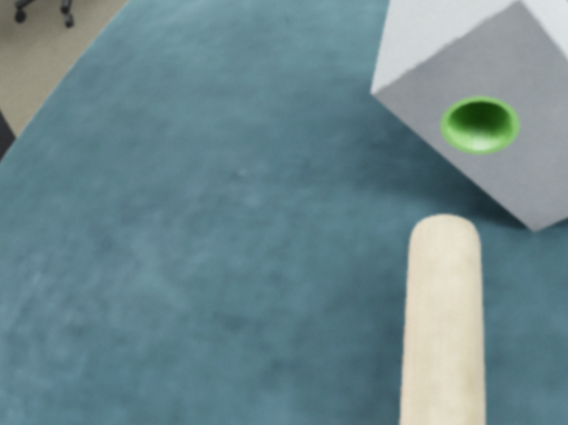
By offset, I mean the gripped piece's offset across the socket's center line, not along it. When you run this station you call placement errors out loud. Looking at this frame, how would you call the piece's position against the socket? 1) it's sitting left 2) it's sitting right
1

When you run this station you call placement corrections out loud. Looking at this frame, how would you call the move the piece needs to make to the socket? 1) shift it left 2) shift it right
2

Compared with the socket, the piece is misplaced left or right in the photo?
Left

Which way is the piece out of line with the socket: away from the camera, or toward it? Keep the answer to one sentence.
It is out of line toward the camera.

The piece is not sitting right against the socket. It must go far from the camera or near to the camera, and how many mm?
Far from the camera, by 2.0 mm.

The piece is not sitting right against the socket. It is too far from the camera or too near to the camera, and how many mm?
Too near to the camera, by 2.0 mm.
